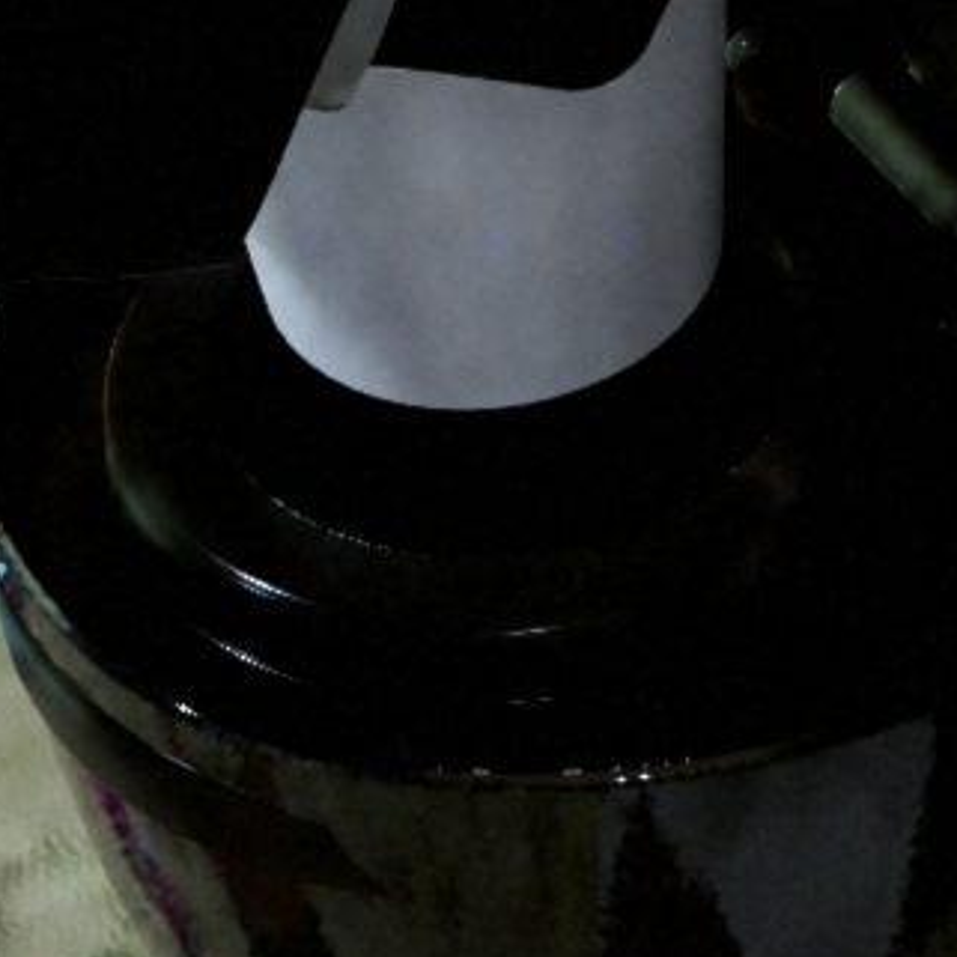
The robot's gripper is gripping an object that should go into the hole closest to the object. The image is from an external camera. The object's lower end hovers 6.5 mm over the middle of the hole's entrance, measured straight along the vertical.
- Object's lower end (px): x=492, y=248
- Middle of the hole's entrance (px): x=507, y=344
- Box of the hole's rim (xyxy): [210, 145, 806, 554]
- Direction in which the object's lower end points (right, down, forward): [0.12, 0.76, 0.64]
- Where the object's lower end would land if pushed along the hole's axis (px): x=501, y=310
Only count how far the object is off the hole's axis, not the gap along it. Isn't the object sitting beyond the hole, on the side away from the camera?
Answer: Yes
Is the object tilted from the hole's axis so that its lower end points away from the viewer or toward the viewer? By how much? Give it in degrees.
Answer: 0 degrees
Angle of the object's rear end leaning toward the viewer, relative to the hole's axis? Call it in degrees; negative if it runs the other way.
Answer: 0
